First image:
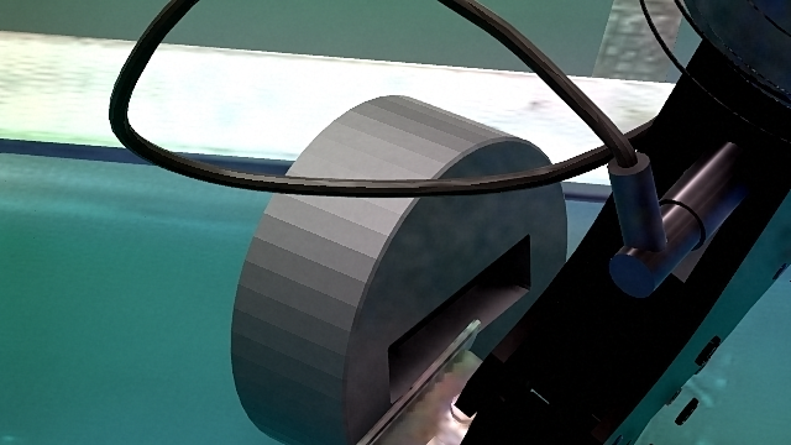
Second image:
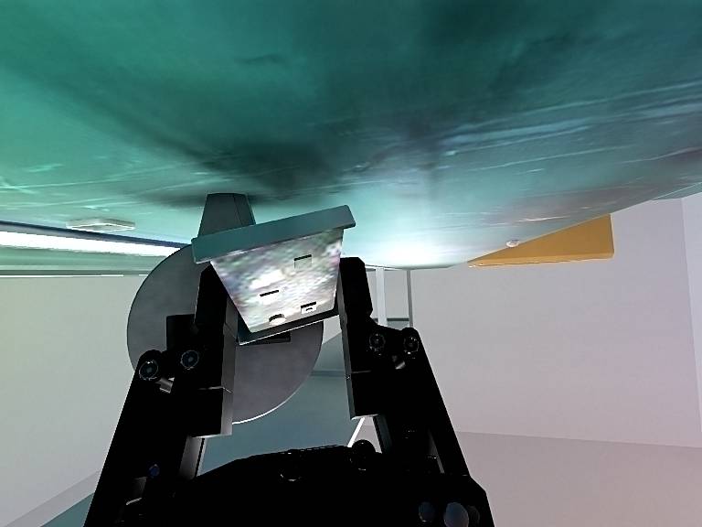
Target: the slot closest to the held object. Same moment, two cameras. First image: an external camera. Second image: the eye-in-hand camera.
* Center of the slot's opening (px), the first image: [461, 317]
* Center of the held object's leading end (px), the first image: [402, 400]
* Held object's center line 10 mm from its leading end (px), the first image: [441, 432]
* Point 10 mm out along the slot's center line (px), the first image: [501, 333]
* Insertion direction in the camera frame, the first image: [-0.79, -0.32, 0.52]
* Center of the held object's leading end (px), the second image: [292, 316]
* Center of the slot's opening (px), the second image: [230, 329]
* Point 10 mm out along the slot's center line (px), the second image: [226, 333]
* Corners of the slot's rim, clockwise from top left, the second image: [165, 315], [289, 307], [290, 341], [166, 352]
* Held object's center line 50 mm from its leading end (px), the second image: [281, 256]
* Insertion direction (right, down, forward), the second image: [-0.20, 0.05, 0.98]
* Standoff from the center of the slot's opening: 0.40 cm
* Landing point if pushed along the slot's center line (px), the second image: [292, 315]
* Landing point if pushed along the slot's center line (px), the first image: [387, 394]
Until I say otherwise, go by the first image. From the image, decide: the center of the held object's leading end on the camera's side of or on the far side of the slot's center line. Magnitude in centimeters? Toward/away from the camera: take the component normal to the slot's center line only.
Camera's side, 1.56 cm
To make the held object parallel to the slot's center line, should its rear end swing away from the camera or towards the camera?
Towards
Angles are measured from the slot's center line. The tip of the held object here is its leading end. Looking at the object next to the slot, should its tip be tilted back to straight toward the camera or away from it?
Its tip should be tilted back away from the camera.
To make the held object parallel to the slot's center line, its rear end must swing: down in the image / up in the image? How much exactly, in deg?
Up, 15.9°
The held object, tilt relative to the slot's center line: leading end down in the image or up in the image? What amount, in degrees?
Up, 15.9°
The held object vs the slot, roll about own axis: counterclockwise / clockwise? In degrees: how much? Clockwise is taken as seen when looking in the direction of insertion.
Counterclockwise, 12.7°
